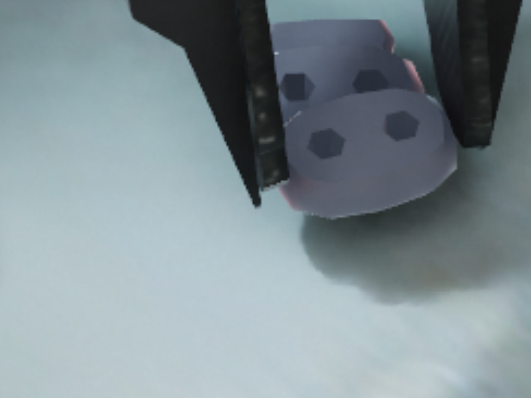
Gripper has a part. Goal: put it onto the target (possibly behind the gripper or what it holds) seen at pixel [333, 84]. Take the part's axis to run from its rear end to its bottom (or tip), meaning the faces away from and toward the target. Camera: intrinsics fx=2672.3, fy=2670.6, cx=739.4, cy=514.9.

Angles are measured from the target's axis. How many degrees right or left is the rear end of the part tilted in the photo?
2° left.
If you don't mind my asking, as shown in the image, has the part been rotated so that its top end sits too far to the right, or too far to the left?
Its top end sits 2° too far to the left.
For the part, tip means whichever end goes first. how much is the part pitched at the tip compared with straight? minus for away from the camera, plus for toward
+4°
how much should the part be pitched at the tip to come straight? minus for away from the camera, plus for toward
-4°
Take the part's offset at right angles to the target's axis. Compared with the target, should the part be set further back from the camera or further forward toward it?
Further back
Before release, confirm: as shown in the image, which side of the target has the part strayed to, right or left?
Right
